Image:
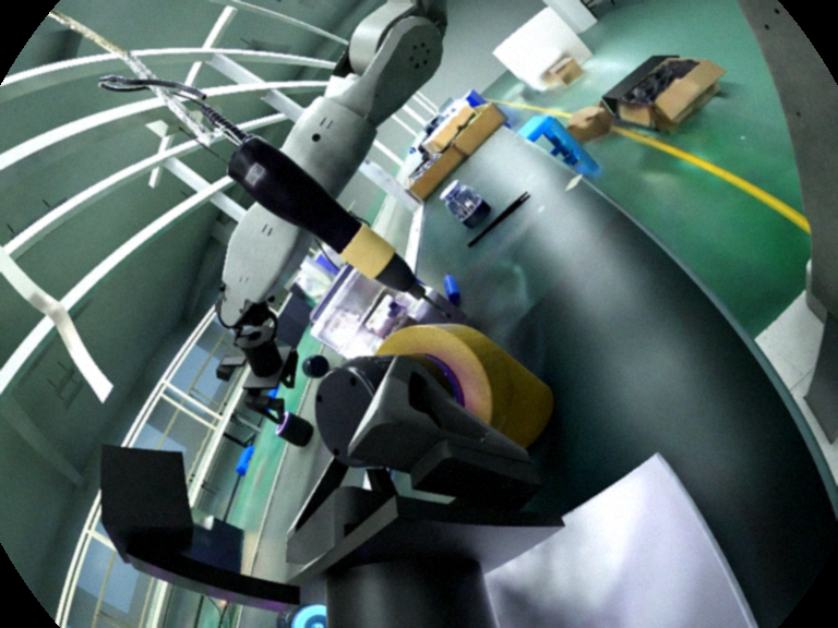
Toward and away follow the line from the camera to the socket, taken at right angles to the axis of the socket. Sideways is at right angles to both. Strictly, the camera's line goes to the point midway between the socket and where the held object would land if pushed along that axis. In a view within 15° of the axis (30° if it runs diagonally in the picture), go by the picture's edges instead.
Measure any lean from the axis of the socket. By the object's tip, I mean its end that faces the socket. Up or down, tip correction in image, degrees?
Up 3°
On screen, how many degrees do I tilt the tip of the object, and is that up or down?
3°, up
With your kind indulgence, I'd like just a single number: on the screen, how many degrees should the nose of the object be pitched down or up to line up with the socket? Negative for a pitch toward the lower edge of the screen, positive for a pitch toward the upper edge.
+3°
